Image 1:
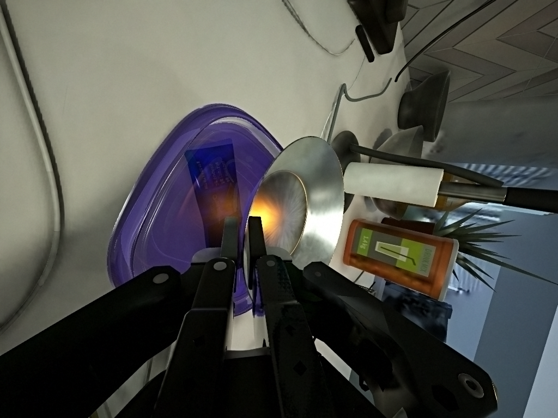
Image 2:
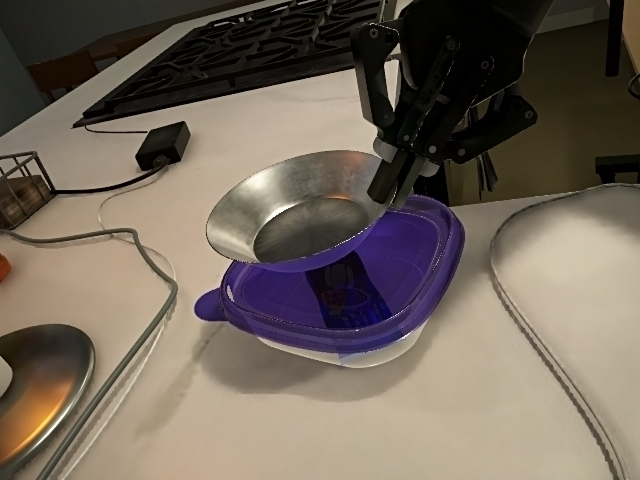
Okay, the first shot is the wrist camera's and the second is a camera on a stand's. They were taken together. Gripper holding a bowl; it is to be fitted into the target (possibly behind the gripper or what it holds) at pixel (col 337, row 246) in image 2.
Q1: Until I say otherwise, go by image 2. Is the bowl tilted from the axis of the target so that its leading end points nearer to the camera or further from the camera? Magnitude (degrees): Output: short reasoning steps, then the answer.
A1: Leading end at (310, 232)
20 mm back along its center line: (302, 209)
If it were straight, that would be at (303, 209)
The difference has a component of 0.3 px nearer to the camera
At about 0.71 px/mm, that's 0.3 / 0.71 = 0.4 mm
Its tail end leans asin(0.4 / 20) = 1° that way, so its leading end points further from the camera
Answer: Further, 1°
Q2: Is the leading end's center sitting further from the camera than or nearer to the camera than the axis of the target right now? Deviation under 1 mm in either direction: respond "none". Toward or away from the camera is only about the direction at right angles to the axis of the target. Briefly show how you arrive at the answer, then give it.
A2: Image 2: leading end at (310, 232), target at (337, 246)
Image 1: leading end at (280, 220), target at (247, 226)
Let g be the gap along the axis, d the offset away from image 2's camera, and s the offset to the right in image 2
s ≈ -16.1 mm
In image 2 it looks 15.3 mm out along the axis: 0.82 g + 0.57 d + 0.01 s = 15.3
In image 1 it looks -14.9 mm across the axis (down is positive): 0.84 d + 0.54 s = -14.9
Solving: g = 24.0 mm, d = -7.4 mm
Answer: Nearer
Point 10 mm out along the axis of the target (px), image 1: (255, 229)
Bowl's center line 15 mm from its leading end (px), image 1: (294, 224)
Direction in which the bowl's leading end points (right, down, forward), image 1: [-0.78, -0.18, 0.60]
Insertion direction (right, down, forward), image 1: [-0.77, -0.21, 0.61]
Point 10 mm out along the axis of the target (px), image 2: (334, 236)
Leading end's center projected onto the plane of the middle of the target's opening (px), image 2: (319, 258)
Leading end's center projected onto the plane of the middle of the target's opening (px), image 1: (259, 214)
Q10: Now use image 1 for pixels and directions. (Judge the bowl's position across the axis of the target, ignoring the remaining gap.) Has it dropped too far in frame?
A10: No
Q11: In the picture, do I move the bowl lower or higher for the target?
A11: Move it lower in the picture.
